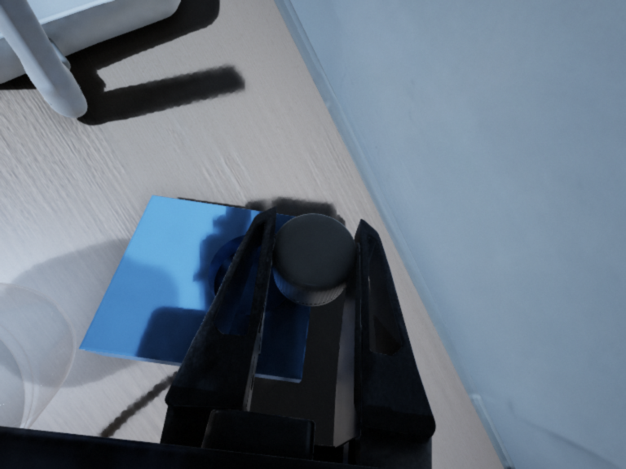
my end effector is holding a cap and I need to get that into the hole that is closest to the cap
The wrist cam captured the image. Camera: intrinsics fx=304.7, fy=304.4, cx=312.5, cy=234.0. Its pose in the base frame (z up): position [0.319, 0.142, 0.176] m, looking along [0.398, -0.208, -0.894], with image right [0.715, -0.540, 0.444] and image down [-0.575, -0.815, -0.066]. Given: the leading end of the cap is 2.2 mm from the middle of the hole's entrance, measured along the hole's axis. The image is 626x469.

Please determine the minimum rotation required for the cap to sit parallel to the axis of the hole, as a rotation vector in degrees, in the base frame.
[0, 1, -1]
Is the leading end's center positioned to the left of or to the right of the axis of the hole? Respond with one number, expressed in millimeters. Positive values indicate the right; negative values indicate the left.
23
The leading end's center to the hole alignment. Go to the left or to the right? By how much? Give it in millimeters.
Left, 23 mm
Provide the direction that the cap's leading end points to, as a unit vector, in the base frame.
[0.02, -0.53, -0.85]
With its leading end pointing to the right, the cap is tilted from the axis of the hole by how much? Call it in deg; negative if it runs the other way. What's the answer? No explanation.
1
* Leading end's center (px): (311, 269)
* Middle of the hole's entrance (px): (253, 271)
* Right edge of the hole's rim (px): (296, 271)
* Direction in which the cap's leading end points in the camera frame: [-0.08, 0.48, 0.88]
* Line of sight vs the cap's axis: 22 degrees
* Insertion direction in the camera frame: [-0.09, 0.49, 0.87]
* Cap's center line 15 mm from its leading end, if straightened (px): (314, 252)
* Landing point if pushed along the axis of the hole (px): (310, 271)
